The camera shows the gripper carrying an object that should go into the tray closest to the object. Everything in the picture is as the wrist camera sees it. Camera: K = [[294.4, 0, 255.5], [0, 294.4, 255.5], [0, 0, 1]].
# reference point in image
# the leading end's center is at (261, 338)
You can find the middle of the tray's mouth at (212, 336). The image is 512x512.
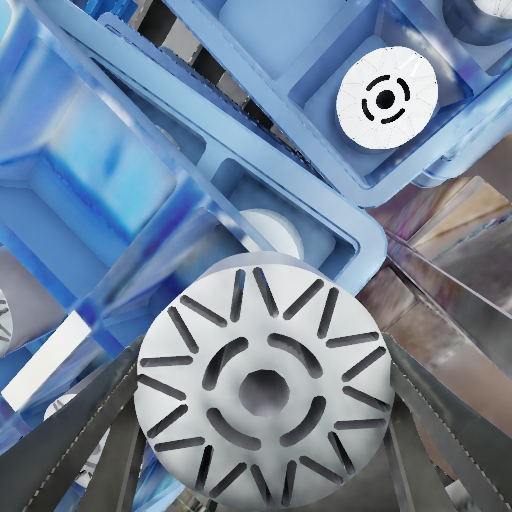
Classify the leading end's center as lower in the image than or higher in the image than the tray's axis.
Higher
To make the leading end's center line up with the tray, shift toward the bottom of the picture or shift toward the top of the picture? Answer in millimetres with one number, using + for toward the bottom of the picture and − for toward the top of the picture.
17.4
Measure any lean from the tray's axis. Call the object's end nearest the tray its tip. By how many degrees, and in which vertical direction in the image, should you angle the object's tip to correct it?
6.0° up
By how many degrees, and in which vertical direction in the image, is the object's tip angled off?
6.0° down
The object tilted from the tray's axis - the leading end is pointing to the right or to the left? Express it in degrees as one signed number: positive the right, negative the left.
-12.6
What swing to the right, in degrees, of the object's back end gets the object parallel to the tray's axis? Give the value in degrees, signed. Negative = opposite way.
-12.6
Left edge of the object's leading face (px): (173, 336)
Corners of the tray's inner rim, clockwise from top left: (201, 200), (350, 355), (221, 449), (97, 319)
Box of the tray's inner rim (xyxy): [97, 200, 350, 449]
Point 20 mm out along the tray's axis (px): (197, 354)
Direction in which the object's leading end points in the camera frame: [0.00, -0.11, 0.99]
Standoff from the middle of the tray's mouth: 29.4 mm
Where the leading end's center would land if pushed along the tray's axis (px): (273, 311)
